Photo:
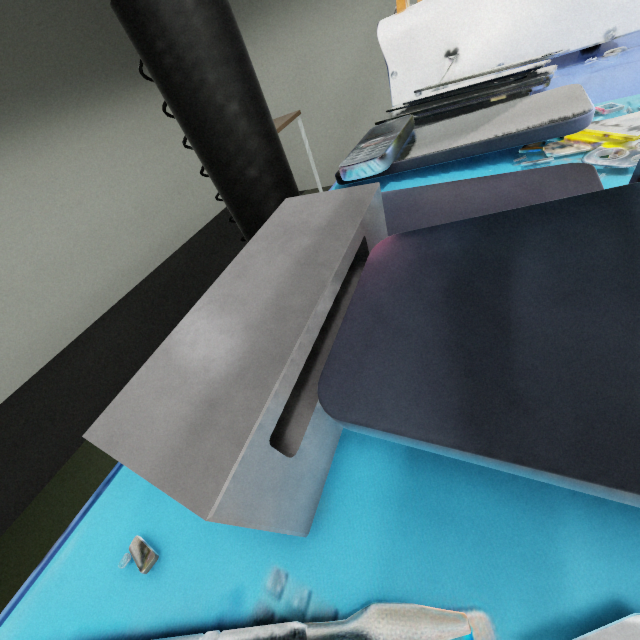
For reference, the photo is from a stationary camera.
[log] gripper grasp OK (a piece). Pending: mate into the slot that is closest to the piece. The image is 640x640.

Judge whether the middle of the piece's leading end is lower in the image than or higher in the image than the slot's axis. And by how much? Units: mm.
higher, 4 mm
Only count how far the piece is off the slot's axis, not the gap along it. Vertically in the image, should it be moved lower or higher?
Lower
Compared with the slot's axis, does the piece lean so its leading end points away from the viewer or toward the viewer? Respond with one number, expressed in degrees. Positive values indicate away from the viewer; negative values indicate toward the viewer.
7
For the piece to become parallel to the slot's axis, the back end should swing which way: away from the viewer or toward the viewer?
away
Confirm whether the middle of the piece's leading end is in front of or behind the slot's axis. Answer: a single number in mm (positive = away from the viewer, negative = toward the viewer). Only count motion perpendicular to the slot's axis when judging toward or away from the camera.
9
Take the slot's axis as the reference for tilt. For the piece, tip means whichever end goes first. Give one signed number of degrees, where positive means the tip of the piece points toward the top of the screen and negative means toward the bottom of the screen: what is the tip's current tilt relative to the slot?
-5
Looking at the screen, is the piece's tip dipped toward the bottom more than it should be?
Yes
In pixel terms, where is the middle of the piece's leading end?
[352, 314]
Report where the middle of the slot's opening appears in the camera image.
[336, 326]
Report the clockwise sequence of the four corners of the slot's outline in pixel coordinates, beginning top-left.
[365, 234], [372, 265], [293, 461], [267, 443]
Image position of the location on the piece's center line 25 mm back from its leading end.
[430, 311]
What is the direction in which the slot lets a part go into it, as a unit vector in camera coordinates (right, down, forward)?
[-0.87, -0.08, 0.48]
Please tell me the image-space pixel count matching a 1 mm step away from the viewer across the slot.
1.3
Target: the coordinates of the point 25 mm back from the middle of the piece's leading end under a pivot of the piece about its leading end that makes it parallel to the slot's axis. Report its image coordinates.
[431, 320]
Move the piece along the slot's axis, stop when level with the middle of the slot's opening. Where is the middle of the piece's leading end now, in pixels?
[347, 313]
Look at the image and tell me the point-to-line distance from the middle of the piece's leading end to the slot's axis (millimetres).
10 mm
